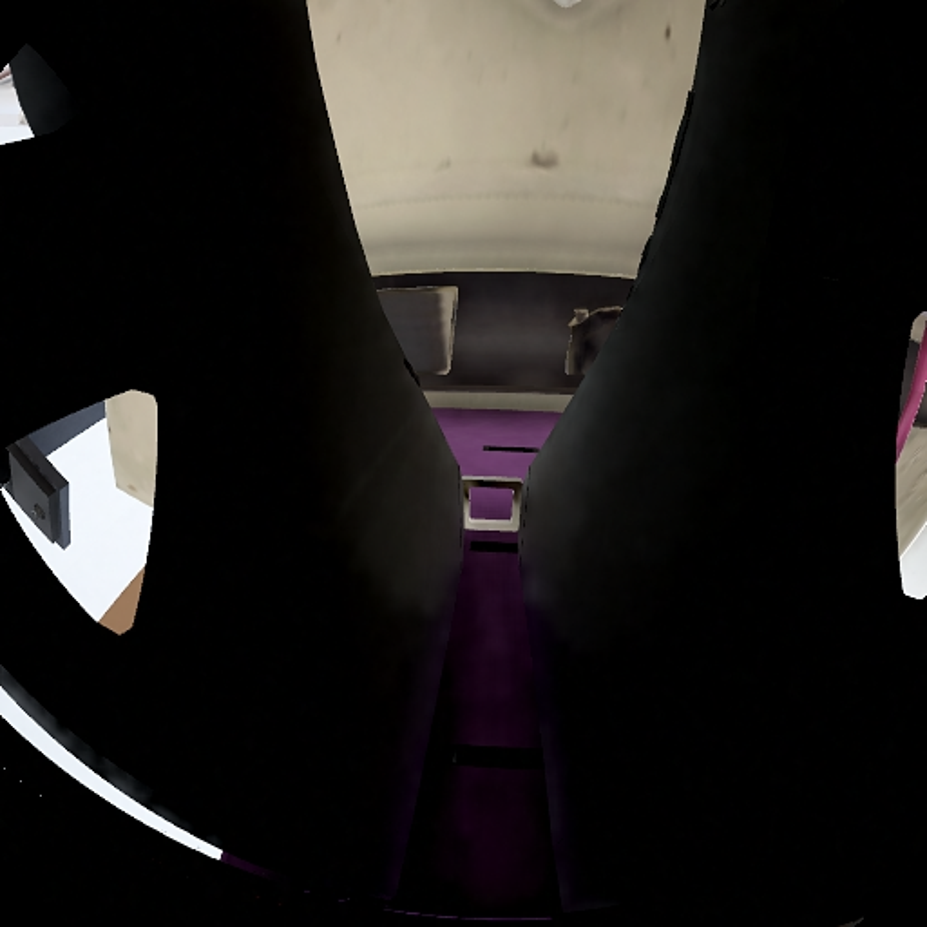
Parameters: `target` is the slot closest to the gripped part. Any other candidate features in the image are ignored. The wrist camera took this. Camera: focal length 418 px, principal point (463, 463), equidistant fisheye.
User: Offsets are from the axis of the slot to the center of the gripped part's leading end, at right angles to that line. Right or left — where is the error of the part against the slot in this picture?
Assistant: Left
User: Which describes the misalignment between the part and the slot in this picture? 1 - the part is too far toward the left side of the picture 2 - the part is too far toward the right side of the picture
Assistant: 1
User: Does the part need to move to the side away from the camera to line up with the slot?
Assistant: No
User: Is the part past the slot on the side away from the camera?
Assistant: Yes
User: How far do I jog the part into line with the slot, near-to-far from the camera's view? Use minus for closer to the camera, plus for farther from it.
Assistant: -2.9 mm
